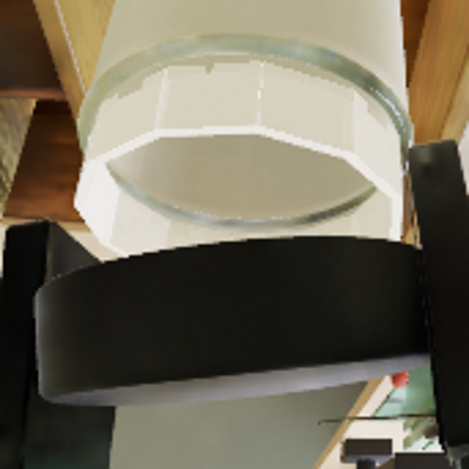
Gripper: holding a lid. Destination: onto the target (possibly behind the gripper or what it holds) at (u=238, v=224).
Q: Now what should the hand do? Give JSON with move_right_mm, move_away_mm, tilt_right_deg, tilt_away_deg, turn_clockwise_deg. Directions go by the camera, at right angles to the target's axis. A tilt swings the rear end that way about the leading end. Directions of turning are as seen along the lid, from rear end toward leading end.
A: {"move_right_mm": 0.0, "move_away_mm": -1.0, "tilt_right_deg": -10, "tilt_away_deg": -11, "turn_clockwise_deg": 0}
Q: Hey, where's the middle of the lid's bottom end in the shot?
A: [232, 288]
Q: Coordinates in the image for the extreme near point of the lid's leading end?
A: [246, 233]
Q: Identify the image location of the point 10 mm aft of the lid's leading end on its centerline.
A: [240, 364]
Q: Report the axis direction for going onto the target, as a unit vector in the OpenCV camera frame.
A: [0.05, -0.83, 0.56]
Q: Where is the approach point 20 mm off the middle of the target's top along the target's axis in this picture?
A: [226, 367]
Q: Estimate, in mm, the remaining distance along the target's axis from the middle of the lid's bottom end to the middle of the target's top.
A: 8.9 mm
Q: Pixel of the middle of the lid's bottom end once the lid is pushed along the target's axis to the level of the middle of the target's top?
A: [237, 228]
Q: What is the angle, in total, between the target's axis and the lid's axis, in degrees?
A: 15°
